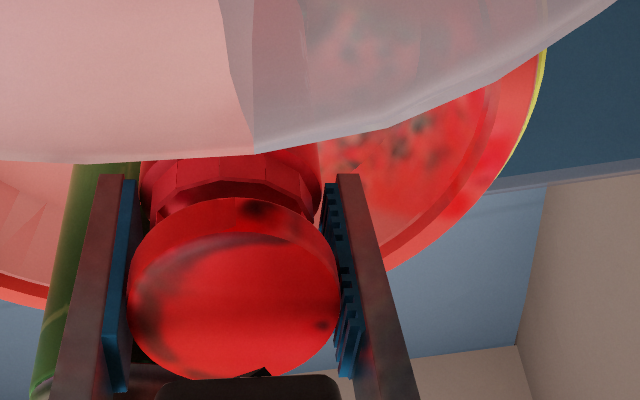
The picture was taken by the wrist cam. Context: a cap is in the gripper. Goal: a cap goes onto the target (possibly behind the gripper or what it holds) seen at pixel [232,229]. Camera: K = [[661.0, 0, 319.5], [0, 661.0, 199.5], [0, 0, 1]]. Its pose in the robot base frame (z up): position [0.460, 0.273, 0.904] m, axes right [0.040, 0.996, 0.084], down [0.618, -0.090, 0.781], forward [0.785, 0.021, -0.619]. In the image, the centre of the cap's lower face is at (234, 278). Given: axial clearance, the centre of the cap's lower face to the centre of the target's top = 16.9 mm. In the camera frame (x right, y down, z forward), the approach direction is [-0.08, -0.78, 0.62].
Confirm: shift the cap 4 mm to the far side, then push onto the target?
No. Swing the cap's rear end 16 deg to the far side, pivoting on its leading end. Then make that move, and push it straight on.
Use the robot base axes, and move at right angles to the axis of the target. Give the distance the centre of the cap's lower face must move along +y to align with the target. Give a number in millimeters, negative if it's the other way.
-1
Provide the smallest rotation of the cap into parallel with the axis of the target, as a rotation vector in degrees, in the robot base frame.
[3, 16, 0]
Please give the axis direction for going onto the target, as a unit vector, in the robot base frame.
[0.00, 0.00, -1.00]
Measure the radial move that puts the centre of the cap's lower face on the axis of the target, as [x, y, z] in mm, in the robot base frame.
[3.6, -1.1, 0.0]
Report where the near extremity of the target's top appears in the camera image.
(231, 176)
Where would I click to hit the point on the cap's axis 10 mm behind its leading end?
(235, 309)
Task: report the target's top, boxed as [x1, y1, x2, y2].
[149, 176, 312, 273]
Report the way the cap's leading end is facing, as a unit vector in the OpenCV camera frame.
[-0.12, -0.58, 0.81]
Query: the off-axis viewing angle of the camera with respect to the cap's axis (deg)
42 deg
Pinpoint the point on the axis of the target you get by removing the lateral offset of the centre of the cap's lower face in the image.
(232, 287)
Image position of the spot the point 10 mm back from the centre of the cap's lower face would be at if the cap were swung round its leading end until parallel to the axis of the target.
(235, 317)
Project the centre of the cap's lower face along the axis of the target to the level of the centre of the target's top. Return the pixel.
(234, 220)
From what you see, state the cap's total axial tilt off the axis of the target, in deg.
16 deg
